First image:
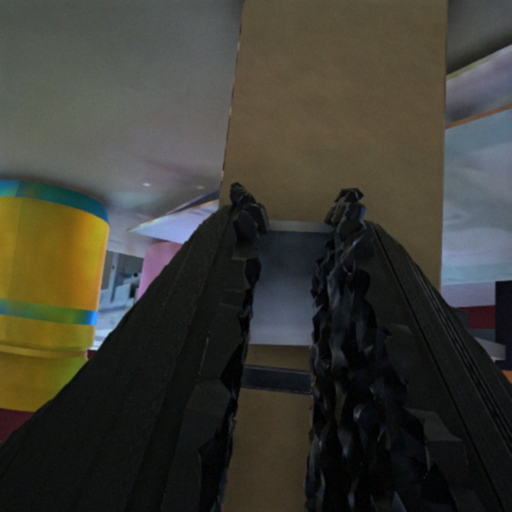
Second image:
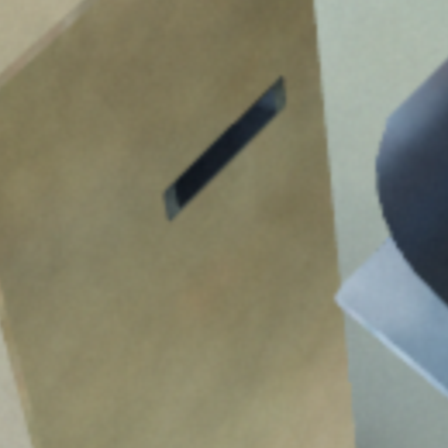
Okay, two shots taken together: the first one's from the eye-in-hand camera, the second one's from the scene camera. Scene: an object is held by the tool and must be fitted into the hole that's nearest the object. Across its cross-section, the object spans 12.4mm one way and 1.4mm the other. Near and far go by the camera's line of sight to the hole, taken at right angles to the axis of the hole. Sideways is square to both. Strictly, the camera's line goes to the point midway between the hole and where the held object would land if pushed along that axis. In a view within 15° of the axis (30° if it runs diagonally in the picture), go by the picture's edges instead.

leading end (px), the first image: (272, 340)
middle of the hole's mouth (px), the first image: (277, 379)
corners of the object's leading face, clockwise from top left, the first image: (232, 335), (311, 337), (312, 346), (232, 344)
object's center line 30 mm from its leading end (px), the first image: (296, 232)
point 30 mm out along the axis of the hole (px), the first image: (285, 377)
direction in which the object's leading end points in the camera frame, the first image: [-0.06, 0.53, 0.85]
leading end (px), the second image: (377, 250)
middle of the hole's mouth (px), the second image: (226, 148)
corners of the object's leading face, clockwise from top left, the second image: (421, 201), (418, 208), (331, 299), (333, 293)
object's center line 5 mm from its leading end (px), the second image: (421, 287)
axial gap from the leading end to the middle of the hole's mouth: 15.0 mm
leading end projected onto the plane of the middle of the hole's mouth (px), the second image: (243, 176)
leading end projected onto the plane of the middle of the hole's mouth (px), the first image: (270, 347)
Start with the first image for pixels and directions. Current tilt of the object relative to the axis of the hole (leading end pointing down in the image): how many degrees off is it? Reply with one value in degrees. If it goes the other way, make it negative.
18.9
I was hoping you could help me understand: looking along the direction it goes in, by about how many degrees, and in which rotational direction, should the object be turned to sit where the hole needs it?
5.3° clockwise
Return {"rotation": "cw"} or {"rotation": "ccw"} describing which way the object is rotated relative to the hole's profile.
{"rotation": "ccw"}
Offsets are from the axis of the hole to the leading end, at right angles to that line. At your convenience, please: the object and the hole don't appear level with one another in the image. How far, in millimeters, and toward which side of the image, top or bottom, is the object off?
Toward the top, 5.8 mm
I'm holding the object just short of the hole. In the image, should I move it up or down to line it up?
down
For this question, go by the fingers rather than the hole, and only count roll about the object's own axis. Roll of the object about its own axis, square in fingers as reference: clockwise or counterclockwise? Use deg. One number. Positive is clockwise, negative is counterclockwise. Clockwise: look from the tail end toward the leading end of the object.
-5.7
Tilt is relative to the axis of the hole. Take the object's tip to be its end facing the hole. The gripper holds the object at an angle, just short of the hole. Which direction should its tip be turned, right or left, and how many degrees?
Right, 3.6 degrees
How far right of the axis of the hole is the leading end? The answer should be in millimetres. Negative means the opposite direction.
-1.2
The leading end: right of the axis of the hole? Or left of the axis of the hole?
left
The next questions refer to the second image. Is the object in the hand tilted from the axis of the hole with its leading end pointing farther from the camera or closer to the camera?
closer
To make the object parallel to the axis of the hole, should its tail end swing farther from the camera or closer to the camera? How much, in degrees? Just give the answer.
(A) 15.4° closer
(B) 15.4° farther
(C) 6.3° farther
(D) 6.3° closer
A
